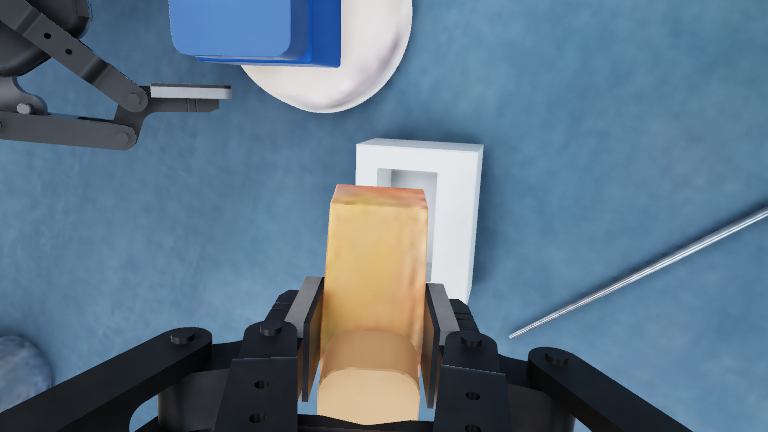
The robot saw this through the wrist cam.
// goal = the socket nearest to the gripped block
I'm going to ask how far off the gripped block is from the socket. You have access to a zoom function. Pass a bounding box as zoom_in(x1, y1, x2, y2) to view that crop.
zoom_in(180, 2, 610, 432)
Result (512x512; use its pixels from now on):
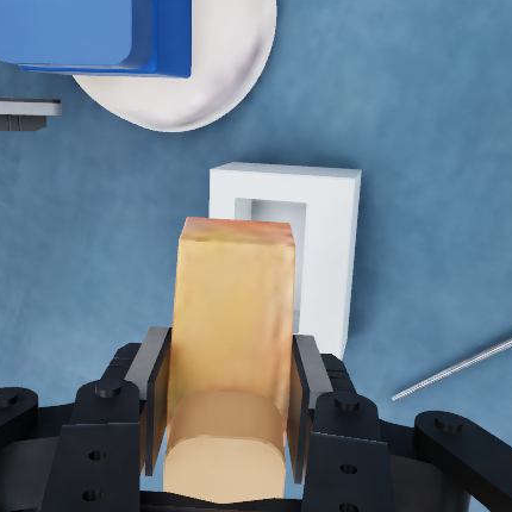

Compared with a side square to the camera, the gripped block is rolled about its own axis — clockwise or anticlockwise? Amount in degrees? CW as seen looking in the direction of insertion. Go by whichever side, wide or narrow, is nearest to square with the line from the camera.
0°

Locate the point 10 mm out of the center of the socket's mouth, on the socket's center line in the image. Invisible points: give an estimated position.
[262, 272]

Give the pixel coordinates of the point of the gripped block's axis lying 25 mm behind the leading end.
[230, 356]

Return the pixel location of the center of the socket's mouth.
[267, 266]

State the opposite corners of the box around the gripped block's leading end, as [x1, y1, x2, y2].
[181, 216, 290, 401]

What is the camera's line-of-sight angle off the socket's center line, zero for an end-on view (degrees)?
20

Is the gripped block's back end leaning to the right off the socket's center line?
yes

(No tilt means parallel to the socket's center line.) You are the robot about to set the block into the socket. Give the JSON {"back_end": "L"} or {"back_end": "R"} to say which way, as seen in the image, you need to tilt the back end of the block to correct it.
{"back_end": "L"}

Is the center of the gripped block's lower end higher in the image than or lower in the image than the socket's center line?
higher

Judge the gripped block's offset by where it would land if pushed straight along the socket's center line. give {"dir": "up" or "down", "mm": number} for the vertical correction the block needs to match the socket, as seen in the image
{"dir": "down", "mm": 13.6}

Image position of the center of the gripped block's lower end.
[233, 314]

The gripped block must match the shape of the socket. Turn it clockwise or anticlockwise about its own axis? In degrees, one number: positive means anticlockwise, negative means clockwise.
+2

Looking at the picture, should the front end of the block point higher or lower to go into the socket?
lower

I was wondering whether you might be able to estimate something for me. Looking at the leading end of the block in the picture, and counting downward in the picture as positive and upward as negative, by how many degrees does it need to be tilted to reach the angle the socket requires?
+6°

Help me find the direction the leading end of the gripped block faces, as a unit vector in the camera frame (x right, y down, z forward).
[0.01, -0.35, 0.94]

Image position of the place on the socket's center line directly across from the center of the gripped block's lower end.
[193, 350]

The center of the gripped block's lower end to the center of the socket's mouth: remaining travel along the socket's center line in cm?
10.55 cm

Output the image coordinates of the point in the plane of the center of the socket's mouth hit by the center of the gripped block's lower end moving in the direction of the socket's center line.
[294, 241]
